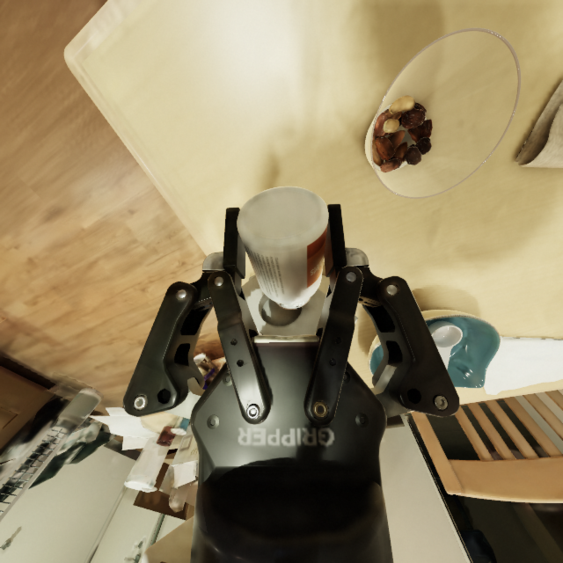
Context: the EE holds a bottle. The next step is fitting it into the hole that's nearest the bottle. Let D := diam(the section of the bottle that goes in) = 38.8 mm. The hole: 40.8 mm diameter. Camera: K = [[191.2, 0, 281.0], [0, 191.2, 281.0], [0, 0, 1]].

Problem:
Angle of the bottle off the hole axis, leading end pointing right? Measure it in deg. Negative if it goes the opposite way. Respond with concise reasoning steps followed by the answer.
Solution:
Leading end at (291,291)
50 mm back along its center line: (286,255)
If it were straight, that would be at (286,254)
The difference has a component of 0.0 px right
At about 1.43 px/mm, that's 0.0 / 1.43 = 0.0 mm
Its rear end leans asin(0.0 / 50) = 0° that way
=> 0

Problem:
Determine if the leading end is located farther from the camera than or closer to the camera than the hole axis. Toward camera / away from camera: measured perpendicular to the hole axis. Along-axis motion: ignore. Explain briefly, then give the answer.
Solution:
Leading end at (291,291), hole at (280,305)
Gap along the axis ≈ 6.6 mm
Pushed straight in, it lands at (292,295)
Its miss has a component of 7.4 px farther from the camera
Scale that way ≈ 0.94 px/mm
Offset = 7.4 / 0.94 = 7.9 mm
=> Farther

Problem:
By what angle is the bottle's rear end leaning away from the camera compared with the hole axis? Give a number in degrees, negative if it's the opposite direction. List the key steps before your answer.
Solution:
If it were straight, the bottle would be seen about 31° from end-on
It's seen about 30° from end-on
Its rear end leans 31 - 30 = 1° closer to the camera, so its leading end points farther from the camera
=> -1

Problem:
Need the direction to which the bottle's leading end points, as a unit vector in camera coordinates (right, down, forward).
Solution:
[0.11, 0.55, 0.83]
